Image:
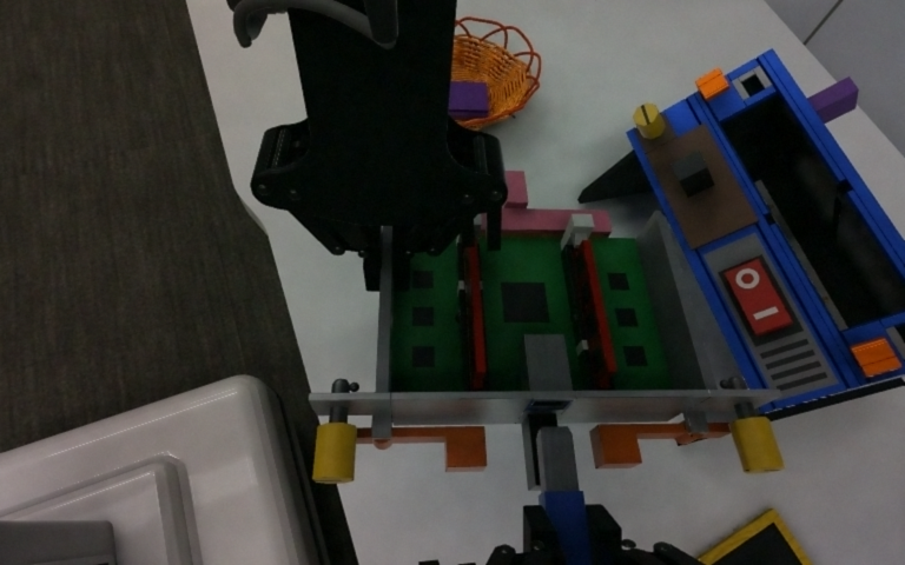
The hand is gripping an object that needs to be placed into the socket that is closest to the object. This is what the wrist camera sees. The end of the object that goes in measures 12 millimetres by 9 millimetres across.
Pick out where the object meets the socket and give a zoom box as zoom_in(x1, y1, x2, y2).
zoom_in(420, 335, 650, 565)
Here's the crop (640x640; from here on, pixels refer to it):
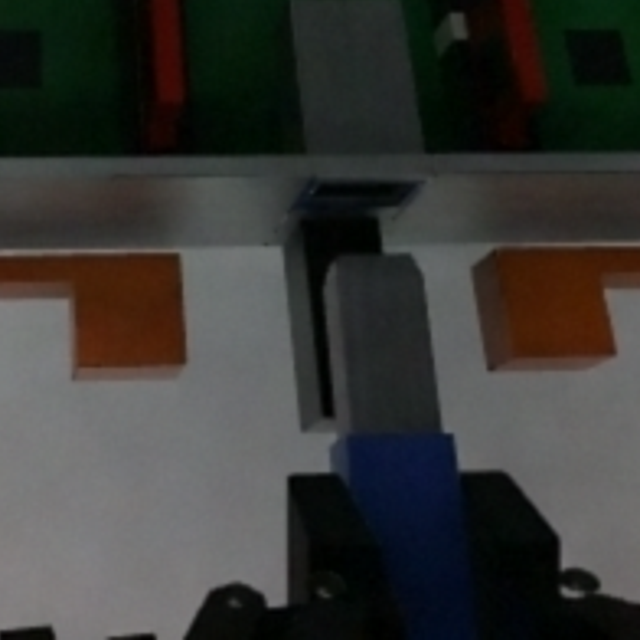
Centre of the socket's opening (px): (358, 196)
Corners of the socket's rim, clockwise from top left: (321, 185), (413, 185), (394, 205), (305, 206)
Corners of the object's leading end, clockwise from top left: (336, 253), (416, 252), (402, 265), (325, 266)
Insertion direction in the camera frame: [-0.03, -0.87, 0.50]
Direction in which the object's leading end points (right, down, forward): [-0.02, -0.88, 0.48]
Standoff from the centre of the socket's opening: 0.0094 m
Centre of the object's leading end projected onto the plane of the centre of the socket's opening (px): (361, 191)
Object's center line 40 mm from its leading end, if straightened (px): (410, 585)
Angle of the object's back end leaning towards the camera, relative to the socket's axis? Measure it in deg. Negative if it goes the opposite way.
-1
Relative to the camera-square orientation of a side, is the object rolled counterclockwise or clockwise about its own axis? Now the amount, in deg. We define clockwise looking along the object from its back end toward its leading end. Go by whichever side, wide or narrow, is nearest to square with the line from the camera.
Clockwise, 14 deg
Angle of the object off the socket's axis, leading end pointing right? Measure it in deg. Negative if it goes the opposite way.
1
